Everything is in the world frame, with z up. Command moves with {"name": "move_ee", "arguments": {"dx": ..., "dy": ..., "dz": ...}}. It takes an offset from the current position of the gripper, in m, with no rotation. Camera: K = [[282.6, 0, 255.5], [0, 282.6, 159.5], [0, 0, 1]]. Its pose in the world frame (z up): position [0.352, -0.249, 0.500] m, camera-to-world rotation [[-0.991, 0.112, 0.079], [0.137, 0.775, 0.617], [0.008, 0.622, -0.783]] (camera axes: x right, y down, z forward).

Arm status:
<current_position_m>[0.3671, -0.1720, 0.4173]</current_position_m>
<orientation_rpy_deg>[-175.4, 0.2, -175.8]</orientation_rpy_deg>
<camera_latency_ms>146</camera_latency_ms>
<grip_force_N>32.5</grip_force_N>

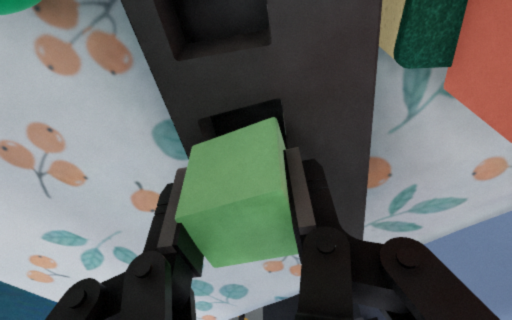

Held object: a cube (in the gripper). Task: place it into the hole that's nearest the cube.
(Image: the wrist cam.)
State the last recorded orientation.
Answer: [-175.4, 0.2, -175.8]
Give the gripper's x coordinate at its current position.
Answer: 0.3671
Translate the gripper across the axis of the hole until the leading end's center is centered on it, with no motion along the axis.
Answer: {"name": "move_ee", "arguments": {"dx": -0.0005, "dy": -0.0017, "dz": 0.0000}}
